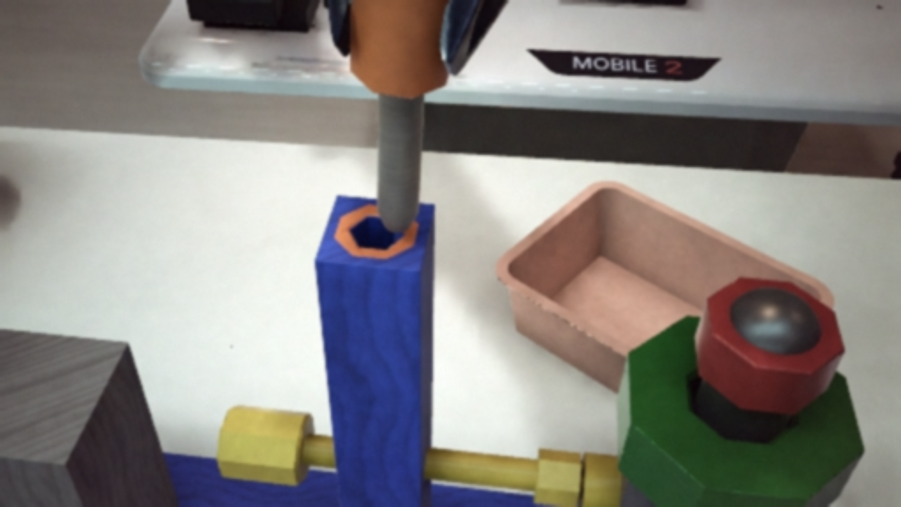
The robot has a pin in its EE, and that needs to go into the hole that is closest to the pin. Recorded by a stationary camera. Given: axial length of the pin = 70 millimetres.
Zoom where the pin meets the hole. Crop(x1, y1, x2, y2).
crop(280, 80, 530, 330)
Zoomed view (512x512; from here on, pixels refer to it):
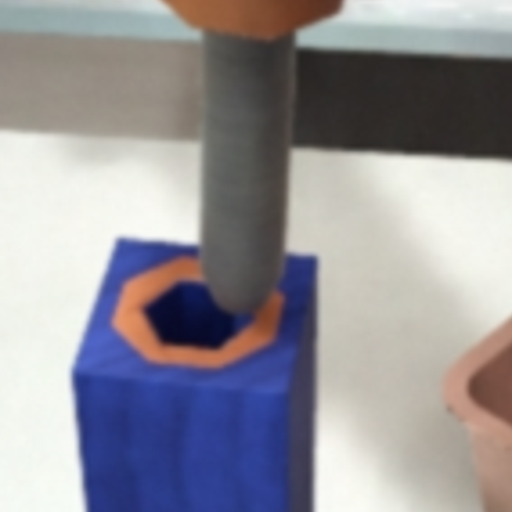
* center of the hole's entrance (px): (198,310)
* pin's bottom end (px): (241,297)
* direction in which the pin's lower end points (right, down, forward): [-0.06, 0.70, 0.71]
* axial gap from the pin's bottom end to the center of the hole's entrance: 6.0 mm
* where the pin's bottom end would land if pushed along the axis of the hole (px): (242,334)

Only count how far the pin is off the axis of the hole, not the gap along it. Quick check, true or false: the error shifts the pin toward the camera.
True

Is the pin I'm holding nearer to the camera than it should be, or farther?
It's nearer than it should be.

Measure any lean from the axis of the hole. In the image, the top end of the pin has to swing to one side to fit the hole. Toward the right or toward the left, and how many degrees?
Toward the left, 2°

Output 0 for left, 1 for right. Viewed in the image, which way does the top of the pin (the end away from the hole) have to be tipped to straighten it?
0

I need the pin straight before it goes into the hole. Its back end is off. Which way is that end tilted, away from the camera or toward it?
Toward the camera.

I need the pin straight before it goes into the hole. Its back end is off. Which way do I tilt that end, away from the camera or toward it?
Away from the camera.
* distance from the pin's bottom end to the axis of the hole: 7.0 mm
